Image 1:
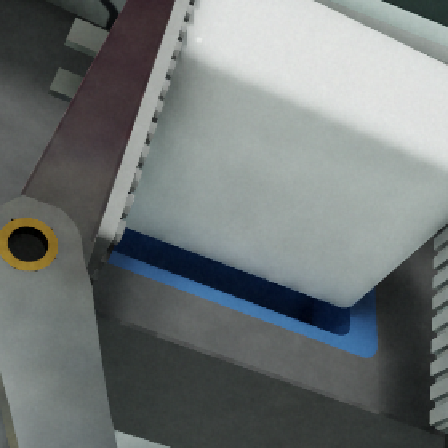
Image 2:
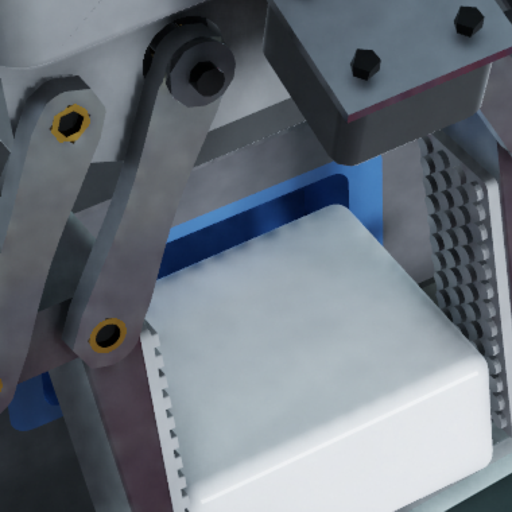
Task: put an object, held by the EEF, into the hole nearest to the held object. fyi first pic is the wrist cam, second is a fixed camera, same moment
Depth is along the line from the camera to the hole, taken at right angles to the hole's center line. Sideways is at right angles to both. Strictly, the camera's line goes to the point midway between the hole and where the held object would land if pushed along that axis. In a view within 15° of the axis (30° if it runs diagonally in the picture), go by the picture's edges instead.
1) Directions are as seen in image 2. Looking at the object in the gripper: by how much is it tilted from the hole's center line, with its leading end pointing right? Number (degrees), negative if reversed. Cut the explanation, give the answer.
-3
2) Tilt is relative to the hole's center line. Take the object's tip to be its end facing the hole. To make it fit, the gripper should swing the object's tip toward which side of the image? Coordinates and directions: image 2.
Right
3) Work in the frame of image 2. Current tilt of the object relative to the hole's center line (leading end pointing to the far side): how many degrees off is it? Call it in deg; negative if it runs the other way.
5
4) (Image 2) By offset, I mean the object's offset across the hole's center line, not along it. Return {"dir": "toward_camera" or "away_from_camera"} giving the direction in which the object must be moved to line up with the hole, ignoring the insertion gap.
{"dir": "toward_camera"}
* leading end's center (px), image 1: (235, 222)
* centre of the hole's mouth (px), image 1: (228, 238)
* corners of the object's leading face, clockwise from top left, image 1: (124, 131), (351, 224), (346, 314), (94, 220)
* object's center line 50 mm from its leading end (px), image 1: (355, 63)
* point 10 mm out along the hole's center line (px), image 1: (248, 210)
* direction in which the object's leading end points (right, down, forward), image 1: [-0.42, 0.54, 0.73]
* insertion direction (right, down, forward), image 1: [-0.44, 0.61, 0.66]
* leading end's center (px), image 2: (203, 309)
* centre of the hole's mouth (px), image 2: (197, 289)
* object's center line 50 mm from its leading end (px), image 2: (346, 483)
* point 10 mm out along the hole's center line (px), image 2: (224, 326)
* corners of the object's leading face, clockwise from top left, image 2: (47, 321), (339, 195), (348, 299), (66, 425)
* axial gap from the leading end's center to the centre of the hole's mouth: 2.3 mm
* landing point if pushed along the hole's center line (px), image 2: (197, 301)
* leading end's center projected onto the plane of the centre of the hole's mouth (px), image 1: (230, 228)
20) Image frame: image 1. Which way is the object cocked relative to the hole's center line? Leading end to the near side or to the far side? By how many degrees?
far side, 6°
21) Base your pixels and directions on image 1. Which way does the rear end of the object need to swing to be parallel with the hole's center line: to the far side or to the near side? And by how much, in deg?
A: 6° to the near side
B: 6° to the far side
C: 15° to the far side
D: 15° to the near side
B
